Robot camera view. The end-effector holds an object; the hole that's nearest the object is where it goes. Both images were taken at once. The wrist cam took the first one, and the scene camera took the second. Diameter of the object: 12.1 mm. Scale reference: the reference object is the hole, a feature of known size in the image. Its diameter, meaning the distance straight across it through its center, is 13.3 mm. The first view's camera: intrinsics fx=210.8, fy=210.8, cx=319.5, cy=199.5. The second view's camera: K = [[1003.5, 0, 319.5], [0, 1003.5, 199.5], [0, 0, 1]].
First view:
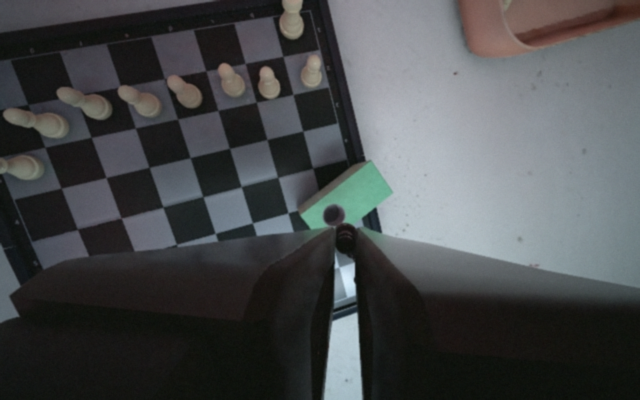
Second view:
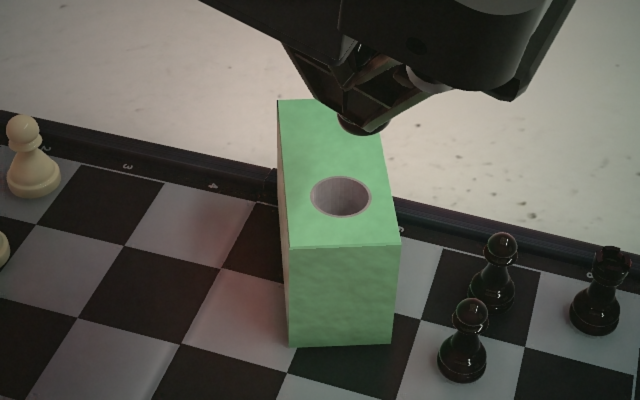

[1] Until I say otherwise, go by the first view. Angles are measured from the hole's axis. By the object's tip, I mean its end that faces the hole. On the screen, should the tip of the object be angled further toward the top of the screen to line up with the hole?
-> Yes
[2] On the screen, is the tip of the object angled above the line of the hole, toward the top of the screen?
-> No
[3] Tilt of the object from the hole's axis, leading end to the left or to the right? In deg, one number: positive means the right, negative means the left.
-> 15.1
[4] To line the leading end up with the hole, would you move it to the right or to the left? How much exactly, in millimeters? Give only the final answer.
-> 0.3 mm right
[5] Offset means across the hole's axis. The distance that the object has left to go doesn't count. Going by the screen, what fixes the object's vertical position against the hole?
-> Bring it higher
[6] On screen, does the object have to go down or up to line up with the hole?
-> Up
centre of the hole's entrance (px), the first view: (334, 215)
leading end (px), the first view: (345, 235)
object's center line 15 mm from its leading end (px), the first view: (345, 242)
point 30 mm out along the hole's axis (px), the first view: (347, 225)
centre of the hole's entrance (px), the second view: (340, 196)
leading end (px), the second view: (365, 115)
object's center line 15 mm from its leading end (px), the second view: (356, 68)
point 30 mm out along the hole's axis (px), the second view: (345, 95)
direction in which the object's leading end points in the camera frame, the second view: [0.15, 0.57, 0.80]
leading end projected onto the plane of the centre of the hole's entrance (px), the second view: (359, 205)
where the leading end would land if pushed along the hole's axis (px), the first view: (333, 224)
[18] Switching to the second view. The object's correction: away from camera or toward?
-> Away from the camera.
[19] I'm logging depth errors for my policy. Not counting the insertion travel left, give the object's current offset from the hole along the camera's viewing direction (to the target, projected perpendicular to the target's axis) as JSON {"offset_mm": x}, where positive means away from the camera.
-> {"offset_mm": -2.8}
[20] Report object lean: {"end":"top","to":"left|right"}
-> {"end":"top","to":"left"}
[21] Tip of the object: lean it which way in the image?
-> Left
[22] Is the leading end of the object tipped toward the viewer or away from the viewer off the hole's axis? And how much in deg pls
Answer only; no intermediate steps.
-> 12.2 degrees away
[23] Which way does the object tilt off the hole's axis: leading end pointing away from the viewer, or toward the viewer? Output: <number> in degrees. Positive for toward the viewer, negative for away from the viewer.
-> -12.2
